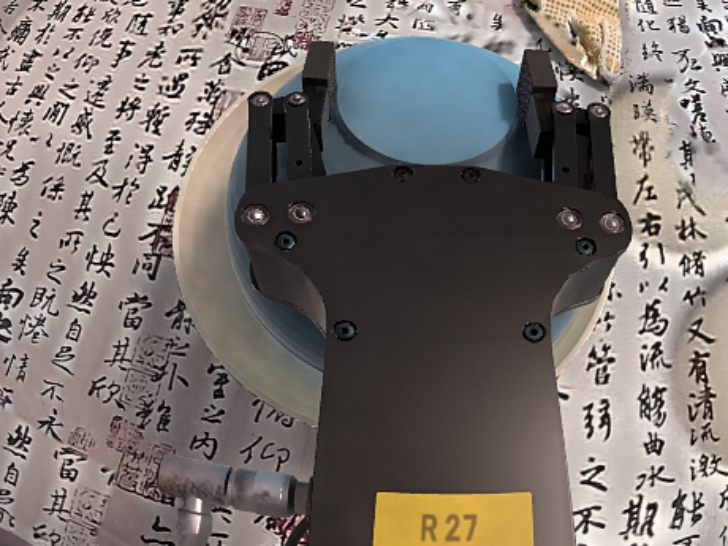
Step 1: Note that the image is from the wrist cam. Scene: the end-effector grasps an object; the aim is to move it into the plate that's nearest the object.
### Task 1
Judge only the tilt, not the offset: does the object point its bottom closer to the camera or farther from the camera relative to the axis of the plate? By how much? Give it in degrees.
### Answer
closer, 11°
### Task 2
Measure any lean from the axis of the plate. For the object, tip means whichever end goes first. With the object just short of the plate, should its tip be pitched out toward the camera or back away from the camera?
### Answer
Back away from the camera
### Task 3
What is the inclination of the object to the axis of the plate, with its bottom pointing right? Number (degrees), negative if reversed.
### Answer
-1
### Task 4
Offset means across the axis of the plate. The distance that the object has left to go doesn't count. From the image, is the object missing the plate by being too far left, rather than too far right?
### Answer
No
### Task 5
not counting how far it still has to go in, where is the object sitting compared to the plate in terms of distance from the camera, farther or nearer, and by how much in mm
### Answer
nearer, 10.2 mm
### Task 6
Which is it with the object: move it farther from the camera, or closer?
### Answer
Move it farther from the camera, 10.2 mm.
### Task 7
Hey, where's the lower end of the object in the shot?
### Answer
(414, 220)
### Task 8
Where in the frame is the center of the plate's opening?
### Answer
(393, 213)
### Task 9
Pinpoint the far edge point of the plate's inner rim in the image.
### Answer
(400, 46)
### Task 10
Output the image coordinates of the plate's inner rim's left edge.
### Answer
(183, 195)
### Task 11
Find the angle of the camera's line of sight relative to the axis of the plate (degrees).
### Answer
23°
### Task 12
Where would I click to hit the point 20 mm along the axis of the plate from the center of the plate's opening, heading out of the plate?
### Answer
(393, 195)
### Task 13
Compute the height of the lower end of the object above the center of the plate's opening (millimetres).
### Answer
17.1 mm
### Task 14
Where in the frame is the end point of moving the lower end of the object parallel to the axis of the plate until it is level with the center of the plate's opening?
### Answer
(413, 235)
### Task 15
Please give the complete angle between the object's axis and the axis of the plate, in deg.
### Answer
11°
